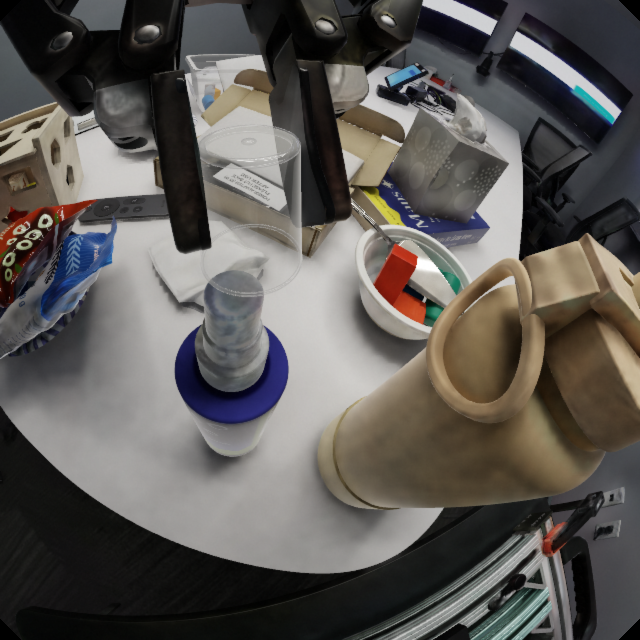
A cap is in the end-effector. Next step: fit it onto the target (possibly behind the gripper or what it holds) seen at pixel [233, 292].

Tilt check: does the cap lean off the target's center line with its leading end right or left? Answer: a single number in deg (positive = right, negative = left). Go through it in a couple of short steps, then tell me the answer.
Leading end at (251, 257)
30 mm back along its center line: (248, 153)
If it were straight, that would be at (266, 157)
The difference has a component of 18.5 px left
At about 4.94 px/mm, that's 18.5 / 4.94 = 3.7 mm
Its upper end leans asin(3.7 / 30) = 7° that way, so its leading end points right
=> 7
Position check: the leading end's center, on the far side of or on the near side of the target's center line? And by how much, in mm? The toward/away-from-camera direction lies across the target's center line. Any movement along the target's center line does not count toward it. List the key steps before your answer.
Leading end at (251, 257), target at (233, 292)
Gap along the axis ≈ 10.0 mm
Pushed straight on, it lands at (248, 280)
Its miss has a component of 12.8 px to the far side
Scale that way ≈ 2.76 px/mm
Offset = 12.8 / 2.76 = 4.6 mm
=> 4.6 mm to the far side
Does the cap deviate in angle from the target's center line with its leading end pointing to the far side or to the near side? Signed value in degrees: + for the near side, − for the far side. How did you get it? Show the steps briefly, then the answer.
Leading end at (251, 257)
30 mm back along its center line: (248, 153)
If it were straight, that would be at (266, 157)
The difference has a component of 3.0 px to the far side
At about 2.21 px/mm, that's 3.0 / 2.21 = 1.4 mm
Its upper end leans asin(1.4 / 30) = 3° that way, so its leading end points to the near side
=> 3
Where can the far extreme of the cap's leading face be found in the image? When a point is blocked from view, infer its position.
(254, 225)
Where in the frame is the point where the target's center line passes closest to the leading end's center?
(235, 269)
